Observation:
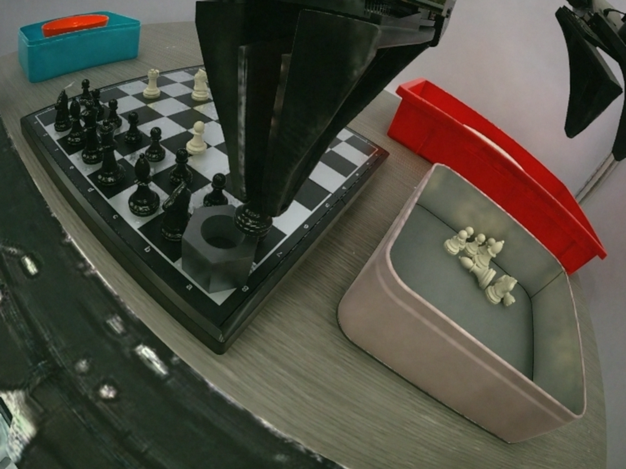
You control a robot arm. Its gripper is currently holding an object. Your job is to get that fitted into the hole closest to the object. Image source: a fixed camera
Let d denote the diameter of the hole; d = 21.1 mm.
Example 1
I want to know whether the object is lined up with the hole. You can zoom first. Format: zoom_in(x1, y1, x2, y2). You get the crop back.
zoom_in(170, 150, 340, 320)
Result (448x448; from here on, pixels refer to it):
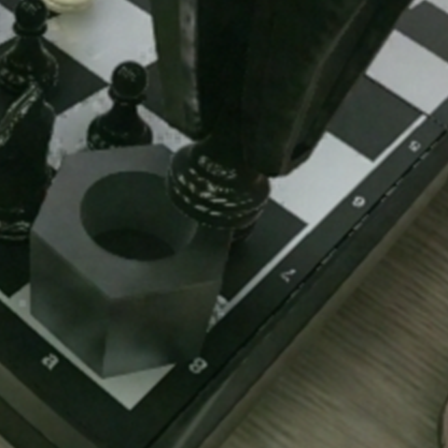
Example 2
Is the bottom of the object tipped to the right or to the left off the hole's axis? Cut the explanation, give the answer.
Left
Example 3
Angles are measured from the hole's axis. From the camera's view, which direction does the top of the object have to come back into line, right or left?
Left
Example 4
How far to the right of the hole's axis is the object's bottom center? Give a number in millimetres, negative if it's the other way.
11.9
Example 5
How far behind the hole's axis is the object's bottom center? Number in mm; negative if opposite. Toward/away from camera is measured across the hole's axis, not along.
1.3
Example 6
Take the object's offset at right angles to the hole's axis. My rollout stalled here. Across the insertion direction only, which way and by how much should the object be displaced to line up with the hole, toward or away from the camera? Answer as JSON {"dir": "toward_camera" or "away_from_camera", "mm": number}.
{"dir": "toward_camera", "mm": 1.3}
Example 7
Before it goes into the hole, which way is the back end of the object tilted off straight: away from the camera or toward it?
The back end is tilted 9.7° away from the camera.
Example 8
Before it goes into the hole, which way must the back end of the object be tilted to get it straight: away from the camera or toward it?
The back end must be tilted 9.7° toward the camera.
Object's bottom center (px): (212, 196)
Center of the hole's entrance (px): (139, 213)
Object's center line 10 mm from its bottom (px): (230, 150)
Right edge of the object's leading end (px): (261, 211)
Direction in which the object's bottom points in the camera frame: [-0.40, 0.75, 0.53]
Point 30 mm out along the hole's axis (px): (165, 79)
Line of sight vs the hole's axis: 42.4 deg
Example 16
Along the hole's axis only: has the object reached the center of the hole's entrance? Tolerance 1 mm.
No
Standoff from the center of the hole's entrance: 6.9 mm
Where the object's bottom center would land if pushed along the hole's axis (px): (205, 223)
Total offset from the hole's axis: 12.0 mm
